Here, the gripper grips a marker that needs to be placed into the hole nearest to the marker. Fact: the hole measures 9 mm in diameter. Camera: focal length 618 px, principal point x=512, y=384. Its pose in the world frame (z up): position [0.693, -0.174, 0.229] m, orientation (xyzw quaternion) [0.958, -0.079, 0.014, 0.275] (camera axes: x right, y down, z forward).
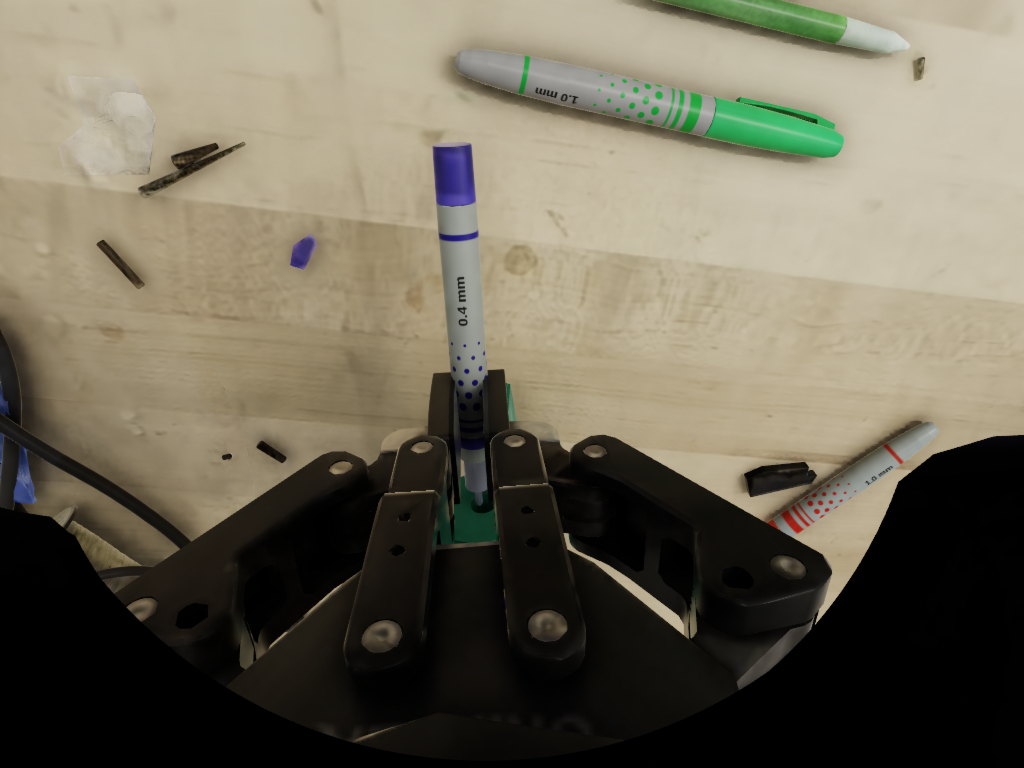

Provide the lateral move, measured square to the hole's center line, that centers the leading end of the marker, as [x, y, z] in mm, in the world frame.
[1.5, 0.0, -0.2]
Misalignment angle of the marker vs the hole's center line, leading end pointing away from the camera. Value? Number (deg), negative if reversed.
-3
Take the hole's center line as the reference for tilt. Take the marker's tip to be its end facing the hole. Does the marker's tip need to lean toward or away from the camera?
It needs to lean away from the camera.
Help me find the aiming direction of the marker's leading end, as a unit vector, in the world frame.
[-0.11, -0.99, 0.07]
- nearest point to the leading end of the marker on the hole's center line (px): x=483, y=503
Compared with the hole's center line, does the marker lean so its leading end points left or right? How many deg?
7° left
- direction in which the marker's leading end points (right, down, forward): [0.03, 0.88, 0.47]
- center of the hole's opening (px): x=483, y=503
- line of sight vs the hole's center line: 48°
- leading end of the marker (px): x=479, y=504
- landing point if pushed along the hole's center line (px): x=479, y=504
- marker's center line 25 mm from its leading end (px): x=474, y=441
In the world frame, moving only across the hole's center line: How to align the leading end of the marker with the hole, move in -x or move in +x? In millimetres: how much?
1.5 mm +x
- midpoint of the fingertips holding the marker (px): x=471, y=400
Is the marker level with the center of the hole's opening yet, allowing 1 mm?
yes
